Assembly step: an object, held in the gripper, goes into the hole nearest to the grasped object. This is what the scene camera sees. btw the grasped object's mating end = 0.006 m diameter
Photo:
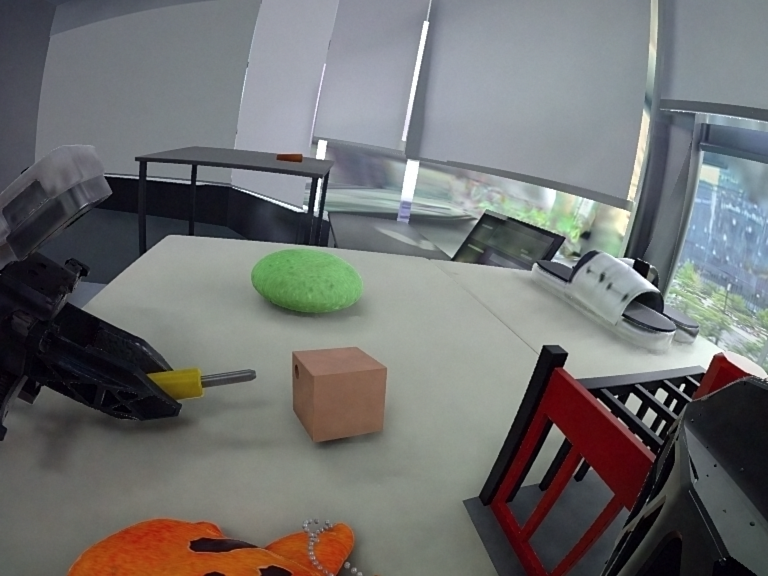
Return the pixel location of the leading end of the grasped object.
(255, 374)

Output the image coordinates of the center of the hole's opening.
(296, 371)

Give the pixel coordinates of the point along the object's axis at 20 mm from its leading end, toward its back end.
(217, 379)

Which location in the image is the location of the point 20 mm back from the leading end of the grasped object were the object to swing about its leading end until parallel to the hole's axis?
(216, 376)

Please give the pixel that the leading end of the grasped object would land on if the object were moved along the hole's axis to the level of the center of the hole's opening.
(296, 371)

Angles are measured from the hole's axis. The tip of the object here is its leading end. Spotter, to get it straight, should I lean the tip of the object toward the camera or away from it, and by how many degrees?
Away from the camera, 7.6°

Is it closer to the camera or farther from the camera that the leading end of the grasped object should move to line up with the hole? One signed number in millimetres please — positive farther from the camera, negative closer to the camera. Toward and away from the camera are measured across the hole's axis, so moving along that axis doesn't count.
-0.3

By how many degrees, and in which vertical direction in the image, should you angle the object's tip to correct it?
4.8° down

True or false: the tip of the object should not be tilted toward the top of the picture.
True

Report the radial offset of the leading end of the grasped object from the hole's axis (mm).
0.6
